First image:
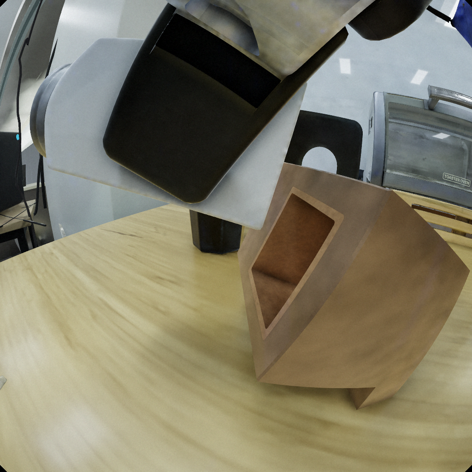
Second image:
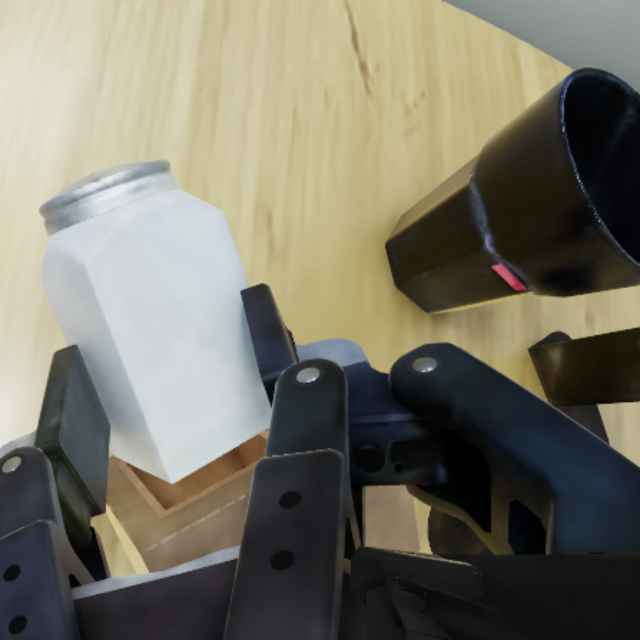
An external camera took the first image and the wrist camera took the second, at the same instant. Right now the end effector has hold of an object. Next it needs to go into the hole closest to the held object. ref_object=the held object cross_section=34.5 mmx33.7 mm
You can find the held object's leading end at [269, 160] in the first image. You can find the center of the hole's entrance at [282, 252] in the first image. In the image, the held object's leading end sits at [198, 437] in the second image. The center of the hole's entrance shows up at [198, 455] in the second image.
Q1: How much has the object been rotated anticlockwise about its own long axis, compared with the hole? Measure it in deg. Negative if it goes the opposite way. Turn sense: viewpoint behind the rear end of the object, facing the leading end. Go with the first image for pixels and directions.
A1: 9

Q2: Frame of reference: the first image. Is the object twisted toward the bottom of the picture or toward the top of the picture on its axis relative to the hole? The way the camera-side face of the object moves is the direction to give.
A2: Up

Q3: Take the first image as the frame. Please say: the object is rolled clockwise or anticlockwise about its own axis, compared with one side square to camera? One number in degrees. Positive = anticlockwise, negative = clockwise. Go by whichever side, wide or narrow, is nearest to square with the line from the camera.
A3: 11

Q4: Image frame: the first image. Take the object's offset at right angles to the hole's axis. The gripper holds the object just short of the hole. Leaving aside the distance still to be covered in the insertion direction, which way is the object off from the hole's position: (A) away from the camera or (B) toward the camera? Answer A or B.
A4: B

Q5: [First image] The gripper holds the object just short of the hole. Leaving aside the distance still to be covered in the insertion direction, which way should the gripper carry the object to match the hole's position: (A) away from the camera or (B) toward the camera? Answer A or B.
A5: A

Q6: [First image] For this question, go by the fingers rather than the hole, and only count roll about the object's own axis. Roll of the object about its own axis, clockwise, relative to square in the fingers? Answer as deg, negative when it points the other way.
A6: -34

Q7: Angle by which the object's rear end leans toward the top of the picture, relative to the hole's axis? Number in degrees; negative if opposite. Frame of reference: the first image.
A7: -6

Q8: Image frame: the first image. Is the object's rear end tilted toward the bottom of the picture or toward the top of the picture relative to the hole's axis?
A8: Down

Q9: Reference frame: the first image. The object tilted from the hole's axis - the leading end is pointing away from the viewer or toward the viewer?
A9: Toward

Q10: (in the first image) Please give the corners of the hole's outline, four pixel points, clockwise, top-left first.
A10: [291, 192], [335, 221], [265, 330], [251, 268]

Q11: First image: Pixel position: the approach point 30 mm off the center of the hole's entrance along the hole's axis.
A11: [194, 215]

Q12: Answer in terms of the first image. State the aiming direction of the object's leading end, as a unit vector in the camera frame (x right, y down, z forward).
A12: [0.95, 0.29, 0.14]

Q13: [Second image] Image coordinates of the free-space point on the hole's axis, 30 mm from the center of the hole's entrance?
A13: [163, 366]

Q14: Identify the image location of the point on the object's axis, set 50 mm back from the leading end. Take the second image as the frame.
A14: [126, 244]

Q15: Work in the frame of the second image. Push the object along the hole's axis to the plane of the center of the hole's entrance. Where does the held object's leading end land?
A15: [219, 494]

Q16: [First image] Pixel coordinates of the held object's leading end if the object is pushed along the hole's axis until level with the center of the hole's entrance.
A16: [323, 189]
